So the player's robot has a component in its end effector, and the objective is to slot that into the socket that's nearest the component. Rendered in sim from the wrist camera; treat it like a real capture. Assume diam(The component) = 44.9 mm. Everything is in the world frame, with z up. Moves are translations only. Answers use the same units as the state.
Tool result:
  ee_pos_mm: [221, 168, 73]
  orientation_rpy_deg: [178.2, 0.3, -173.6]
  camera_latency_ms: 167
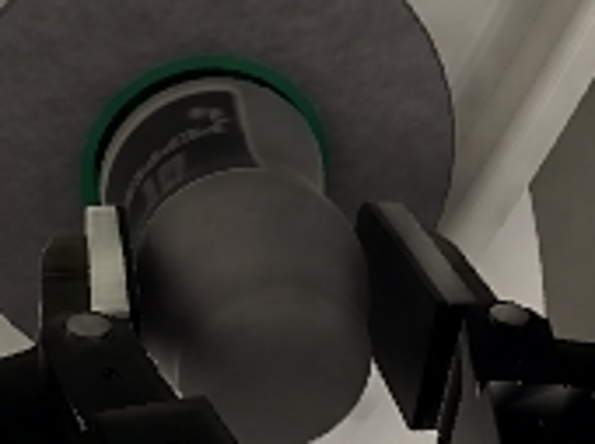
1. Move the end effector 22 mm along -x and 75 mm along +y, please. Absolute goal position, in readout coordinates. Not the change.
[199, 243, 73]
